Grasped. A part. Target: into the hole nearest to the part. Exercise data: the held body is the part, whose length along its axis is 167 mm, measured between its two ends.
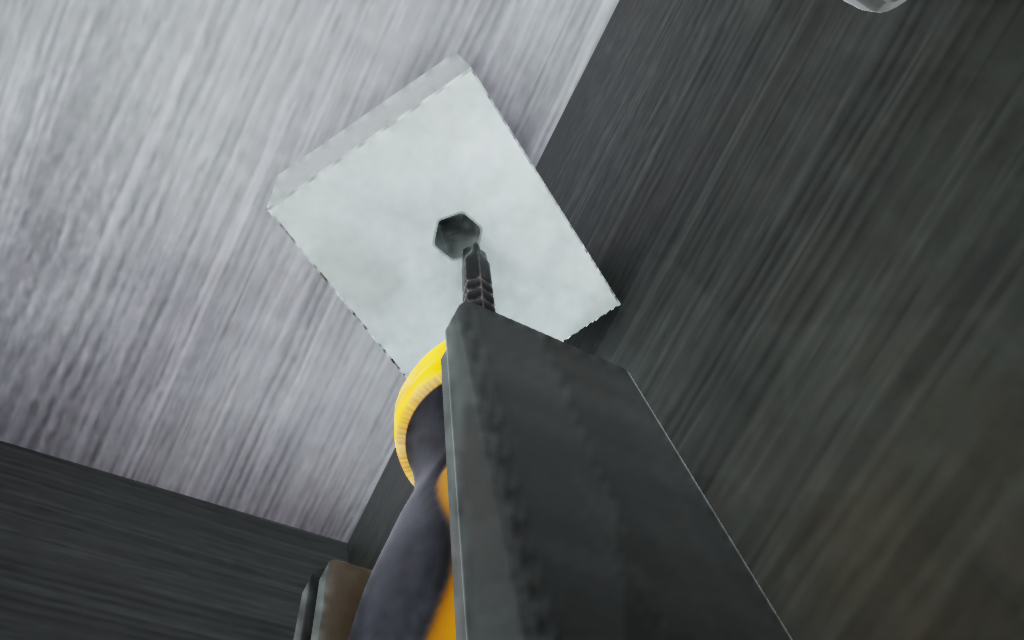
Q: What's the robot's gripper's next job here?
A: Swing the part's back end 6° to the right, pivoting on its leading end. Shift the part 2.7 mm to the left. Then guide it straight in.
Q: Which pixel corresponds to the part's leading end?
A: [473, 246]
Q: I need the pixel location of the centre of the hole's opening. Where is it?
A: [457, 236]
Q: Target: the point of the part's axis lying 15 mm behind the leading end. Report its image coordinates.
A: [475, 270]
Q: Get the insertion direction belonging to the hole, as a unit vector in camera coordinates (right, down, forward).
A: [-0.17, -0.40, 0.90]
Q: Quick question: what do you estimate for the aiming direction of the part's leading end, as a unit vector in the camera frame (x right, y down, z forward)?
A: [-0.07, -0.41, 0.91]
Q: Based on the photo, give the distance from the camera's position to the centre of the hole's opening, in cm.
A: 19.8 cm
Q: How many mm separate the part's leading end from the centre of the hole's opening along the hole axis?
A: 13.9 mm
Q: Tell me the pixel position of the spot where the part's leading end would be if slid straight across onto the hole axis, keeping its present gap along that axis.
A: [464, 255]
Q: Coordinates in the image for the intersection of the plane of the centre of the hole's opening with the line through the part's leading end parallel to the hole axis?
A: [466, 227]
